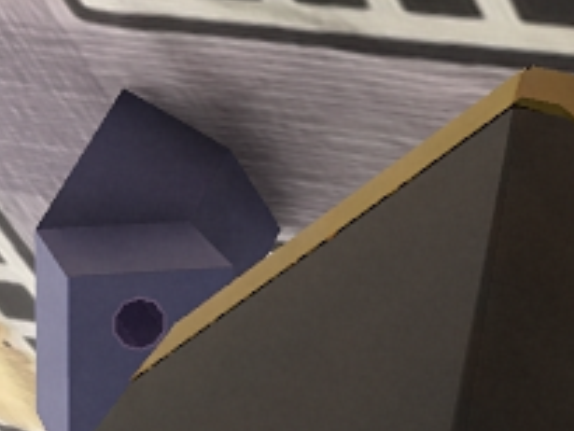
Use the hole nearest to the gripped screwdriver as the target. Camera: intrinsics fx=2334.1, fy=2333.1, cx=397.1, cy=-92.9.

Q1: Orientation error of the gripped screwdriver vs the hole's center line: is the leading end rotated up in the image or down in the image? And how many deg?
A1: Unclear from this view: probably between 7.0 degrees up and 43.0 degrees down. A closer look or another angle would help.

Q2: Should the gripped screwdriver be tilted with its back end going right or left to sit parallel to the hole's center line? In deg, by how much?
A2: Hard to tell from this view: probably between 23.0 degrees left and 27.0 degrees right. I'd look again from closer, or from another side.

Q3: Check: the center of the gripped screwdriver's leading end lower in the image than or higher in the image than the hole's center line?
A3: Higher

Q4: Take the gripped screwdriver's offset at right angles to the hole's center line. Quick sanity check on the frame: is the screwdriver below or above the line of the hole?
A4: Above
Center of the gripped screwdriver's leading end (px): (179, 330)
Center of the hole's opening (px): (139, 323)
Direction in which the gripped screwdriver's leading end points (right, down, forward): [-0.33, 0.13, 0.94]
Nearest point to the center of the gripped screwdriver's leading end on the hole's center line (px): (160, 352)
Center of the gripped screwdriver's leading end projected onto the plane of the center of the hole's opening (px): (157, 303)
